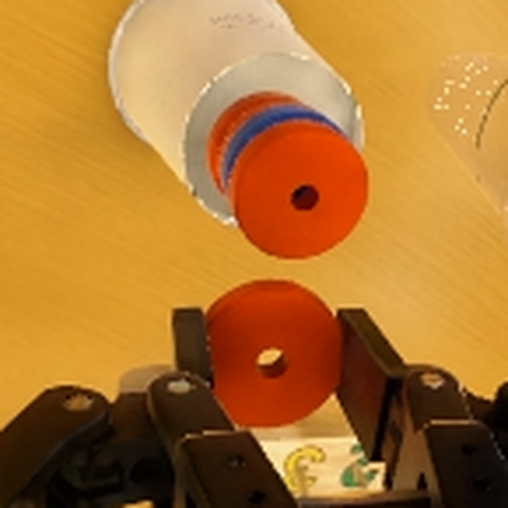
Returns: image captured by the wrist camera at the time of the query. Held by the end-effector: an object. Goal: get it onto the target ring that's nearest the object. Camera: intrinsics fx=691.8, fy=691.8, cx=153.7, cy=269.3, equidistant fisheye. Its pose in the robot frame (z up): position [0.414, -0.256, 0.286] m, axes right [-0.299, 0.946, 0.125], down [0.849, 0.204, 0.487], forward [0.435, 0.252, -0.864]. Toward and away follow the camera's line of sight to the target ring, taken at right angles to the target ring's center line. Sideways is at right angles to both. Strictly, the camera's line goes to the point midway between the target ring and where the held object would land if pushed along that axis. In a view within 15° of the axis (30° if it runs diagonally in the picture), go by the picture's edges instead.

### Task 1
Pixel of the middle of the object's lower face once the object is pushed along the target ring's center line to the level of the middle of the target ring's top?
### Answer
x=246, y=304
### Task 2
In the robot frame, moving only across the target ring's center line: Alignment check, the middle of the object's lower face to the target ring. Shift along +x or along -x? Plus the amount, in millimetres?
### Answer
-x, 33.7 mm
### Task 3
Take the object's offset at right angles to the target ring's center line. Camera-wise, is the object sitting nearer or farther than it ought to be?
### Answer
farther
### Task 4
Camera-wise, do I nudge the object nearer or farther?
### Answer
nearer
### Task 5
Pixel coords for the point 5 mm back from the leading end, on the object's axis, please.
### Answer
x=268, y=355
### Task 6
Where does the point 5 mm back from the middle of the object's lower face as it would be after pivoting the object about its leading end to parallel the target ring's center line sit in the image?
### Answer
x=270, y=359
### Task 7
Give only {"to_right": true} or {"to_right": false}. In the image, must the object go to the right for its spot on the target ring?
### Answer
{"to_right": true}
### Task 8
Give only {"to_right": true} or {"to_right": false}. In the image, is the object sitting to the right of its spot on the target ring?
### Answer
{"to_right": false}
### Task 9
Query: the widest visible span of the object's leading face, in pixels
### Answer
148 px
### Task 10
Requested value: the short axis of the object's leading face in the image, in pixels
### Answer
132 px
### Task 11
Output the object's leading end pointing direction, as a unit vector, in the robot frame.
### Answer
[0.16, 0.16, -0.97]
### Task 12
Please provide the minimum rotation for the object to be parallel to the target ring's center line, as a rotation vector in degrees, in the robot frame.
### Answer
[-9, 9, 0]
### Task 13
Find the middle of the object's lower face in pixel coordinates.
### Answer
x=265, y=347
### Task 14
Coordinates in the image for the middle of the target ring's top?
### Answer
x=305, y=198
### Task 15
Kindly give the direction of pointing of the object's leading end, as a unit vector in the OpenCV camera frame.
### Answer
[-0.02, -0.31, 0.95]
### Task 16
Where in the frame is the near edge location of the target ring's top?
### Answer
x=274, y=141
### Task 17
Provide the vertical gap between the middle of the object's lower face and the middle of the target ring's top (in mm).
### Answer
20.6 mm
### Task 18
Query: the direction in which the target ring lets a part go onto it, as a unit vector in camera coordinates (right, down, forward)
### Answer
[-0.13, -0.49, 0.86]
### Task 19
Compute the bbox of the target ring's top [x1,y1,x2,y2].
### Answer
[236, 131, 370, 261]
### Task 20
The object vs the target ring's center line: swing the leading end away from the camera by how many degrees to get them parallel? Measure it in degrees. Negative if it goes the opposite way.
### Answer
-13
